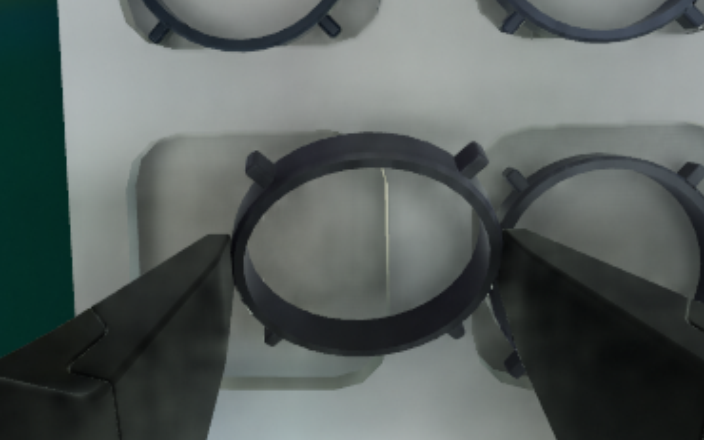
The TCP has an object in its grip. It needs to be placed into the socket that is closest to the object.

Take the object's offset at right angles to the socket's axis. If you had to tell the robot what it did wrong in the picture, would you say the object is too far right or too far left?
I'd say it's too far right.

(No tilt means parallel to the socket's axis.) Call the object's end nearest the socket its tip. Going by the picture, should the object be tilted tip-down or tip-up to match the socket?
tip-down

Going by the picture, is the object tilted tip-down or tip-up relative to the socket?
tip-up

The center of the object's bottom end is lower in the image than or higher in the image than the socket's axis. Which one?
higher

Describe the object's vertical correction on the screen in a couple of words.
Move it down

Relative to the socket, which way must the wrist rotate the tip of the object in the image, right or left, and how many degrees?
Right, 3 degrees

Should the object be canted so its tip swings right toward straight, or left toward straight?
Right
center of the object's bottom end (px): [362, 239]
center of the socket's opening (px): [257, 262]
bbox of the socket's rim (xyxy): [123, 127, 391, 390]
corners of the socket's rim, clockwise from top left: [123, 132], [387, 127], [391, 390], [133, 390]
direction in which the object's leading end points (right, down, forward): [-0.01, -0.53, 0.84]
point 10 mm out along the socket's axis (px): [251, 276]
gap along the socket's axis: 12 mm
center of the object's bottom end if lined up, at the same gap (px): [249, 278]
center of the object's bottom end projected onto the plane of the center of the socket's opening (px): [360, 226]
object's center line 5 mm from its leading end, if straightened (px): [363, 245]
